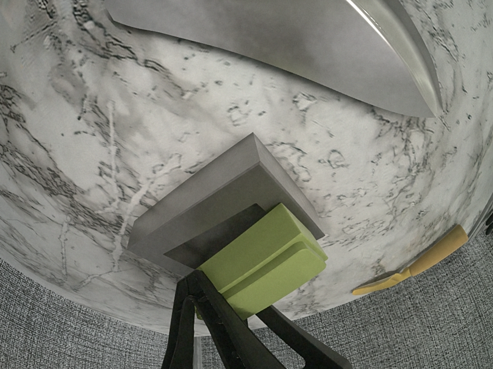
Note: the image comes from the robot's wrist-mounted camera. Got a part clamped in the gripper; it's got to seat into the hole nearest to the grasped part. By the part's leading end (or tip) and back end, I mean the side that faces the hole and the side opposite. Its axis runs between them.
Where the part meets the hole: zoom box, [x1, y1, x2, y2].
[120, 89, 400, 369]
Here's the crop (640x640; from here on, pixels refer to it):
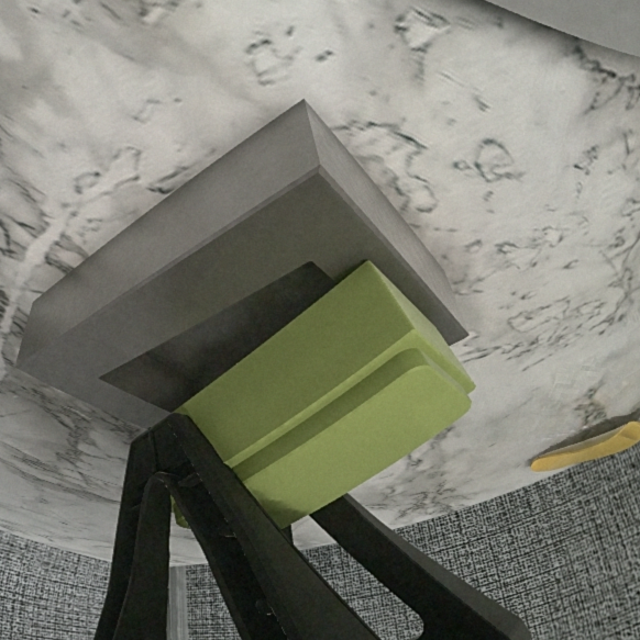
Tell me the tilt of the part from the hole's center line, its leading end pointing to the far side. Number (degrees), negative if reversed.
8
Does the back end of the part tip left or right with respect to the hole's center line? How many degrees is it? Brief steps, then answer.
Leading end at (290, 385)
20 mm back along its center line: (319, 461)
If it were straight, that would be at (300, 470)
The difference has a component of 19.7 px right
At about 5.11 px/mm, that's 19.7 / 5.11 = 3.9 mm
Its back end leans asin(3.9 / 20) = 11° that way, so its leading end points left
Answer: Right, 11 degrees
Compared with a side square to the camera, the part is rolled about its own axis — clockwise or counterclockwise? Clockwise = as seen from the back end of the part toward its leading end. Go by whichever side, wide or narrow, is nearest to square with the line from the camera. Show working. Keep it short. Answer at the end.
Across its leading end, its midline runs from (192, 452) to (405, 296)
Square to the camera, that would run from (156, 429) to (421, 332)
So it's rolled about 26° counterclockwise
Answer: Counterclockwise
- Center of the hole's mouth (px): (237, 360)
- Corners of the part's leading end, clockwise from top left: (141, 433), (367, 258), (435, 327), (236, 467)
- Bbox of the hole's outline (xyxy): [97, 260, 392, 421]
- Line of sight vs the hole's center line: 58 degrees
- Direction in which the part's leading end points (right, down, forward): [-0.28, -0.53, 0.80]
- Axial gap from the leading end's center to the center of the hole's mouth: 8.1 mm
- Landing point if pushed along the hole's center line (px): (287, 354)
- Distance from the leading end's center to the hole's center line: 11.5 mm
